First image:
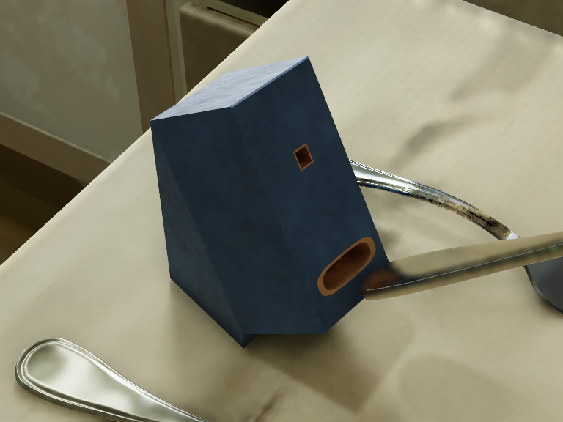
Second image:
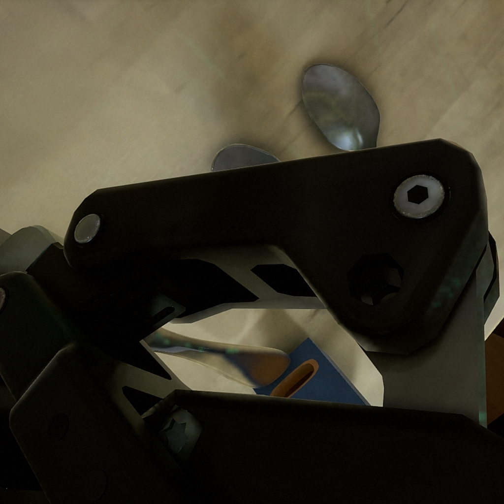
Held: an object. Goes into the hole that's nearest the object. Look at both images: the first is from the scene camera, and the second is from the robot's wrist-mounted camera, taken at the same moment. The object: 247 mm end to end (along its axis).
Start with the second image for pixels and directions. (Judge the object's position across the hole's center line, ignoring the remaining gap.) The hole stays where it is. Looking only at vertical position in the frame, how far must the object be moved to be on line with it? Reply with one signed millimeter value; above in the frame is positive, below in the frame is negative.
-5.0 mm

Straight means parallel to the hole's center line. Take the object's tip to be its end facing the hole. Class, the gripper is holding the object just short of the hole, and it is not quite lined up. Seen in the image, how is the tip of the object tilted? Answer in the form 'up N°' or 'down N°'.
up 8.0°

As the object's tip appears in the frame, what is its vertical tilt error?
Tip tilted up

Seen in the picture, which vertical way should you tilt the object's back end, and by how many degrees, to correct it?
Up, 8.0°

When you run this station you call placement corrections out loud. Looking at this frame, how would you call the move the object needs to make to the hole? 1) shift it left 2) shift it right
2

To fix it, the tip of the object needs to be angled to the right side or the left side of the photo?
It needs to be angled to the left side.

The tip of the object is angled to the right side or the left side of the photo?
It is angled to the right side.
